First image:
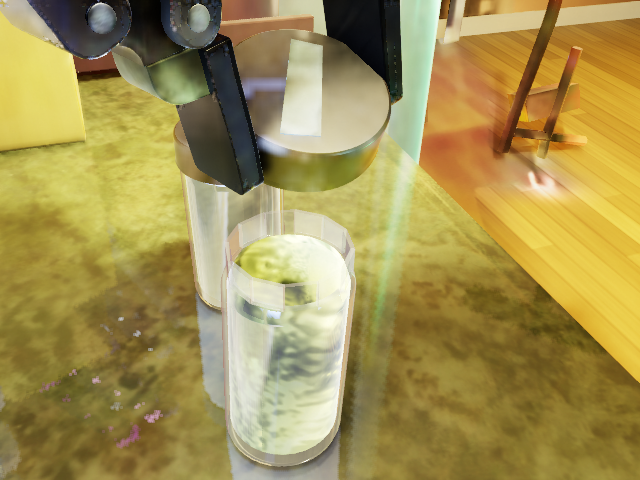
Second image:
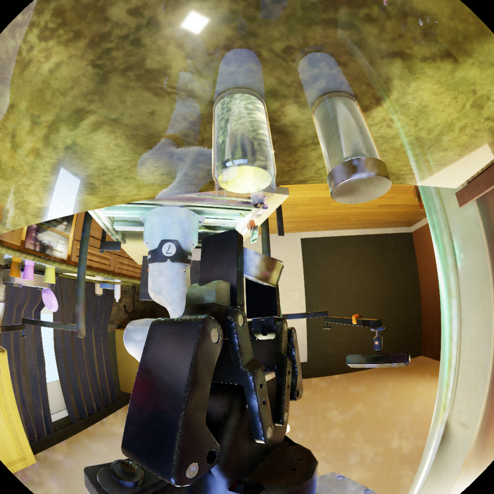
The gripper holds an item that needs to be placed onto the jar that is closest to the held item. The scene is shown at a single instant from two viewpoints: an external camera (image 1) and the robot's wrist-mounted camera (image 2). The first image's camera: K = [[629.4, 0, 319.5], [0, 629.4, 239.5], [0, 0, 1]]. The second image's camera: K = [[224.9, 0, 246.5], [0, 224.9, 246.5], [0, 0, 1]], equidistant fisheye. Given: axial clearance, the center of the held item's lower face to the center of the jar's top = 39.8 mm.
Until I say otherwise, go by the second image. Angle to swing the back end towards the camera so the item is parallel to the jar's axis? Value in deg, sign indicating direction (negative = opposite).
4
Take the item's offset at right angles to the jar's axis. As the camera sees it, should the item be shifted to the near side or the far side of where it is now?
the near side
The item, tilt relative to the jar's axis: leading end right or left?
right
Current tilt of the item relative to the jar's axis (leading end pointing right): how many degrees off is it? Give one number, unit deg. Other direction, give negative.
22
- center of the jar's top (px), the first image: (289, 245)
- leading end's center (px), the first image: (296, 124)
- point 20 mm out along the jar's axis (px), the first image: (289, 188)
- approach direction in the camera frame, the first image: [-0.03, 0.81, 0.59]
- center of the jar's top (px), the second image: (245, 192)
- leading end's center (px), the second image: (247, 254)
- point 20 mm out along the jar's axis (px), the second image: (246, 221)
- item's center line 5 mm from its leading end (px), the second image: (244, 262)
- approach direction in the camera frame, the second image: [-0.04, -0.97, 0.24]
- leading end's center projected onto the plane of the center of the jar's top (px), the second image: (245, 193)
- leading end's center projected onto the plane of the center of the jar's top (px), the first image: (295, 244)
